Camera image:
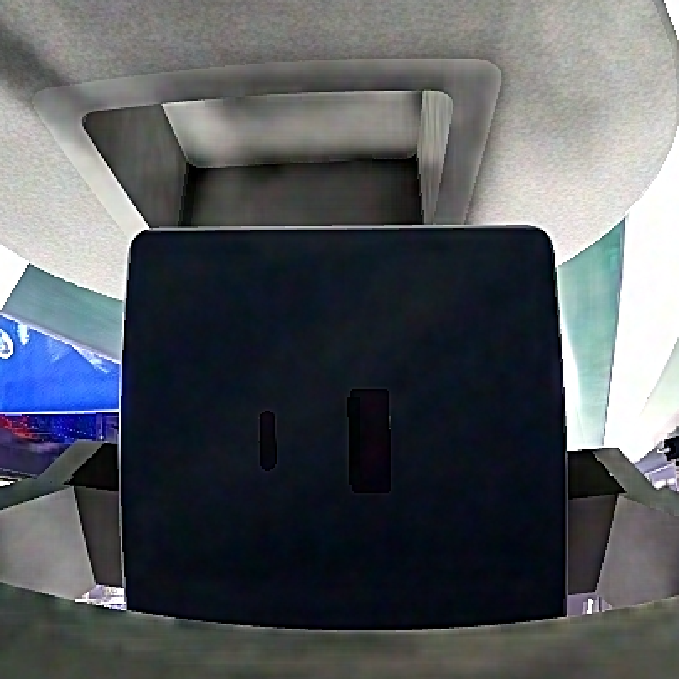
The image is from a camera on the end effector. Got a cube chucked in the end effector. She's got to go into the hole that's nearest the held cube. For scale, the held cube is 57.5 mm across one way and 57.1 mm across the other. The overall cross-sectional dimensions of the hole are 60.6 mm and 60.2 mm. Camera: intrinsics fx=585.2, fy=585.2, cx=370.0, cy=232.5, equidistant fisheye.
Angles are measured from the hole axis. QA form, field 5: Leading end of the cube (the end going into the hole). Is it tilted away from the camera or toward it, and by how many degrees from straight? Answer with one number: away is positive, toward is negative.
-11°
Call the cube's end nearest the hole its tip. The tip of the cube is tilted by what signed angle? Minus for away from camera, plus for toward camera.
+11°
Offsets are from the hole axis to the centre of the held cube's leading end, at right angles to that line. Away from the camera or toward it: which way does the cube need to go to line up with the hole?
away
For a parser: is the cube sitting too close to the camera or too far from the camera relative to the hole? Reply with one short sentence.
It is too close to the camera.
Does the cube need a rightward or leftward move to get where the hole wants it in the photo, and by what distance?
Leftward, 11 mm
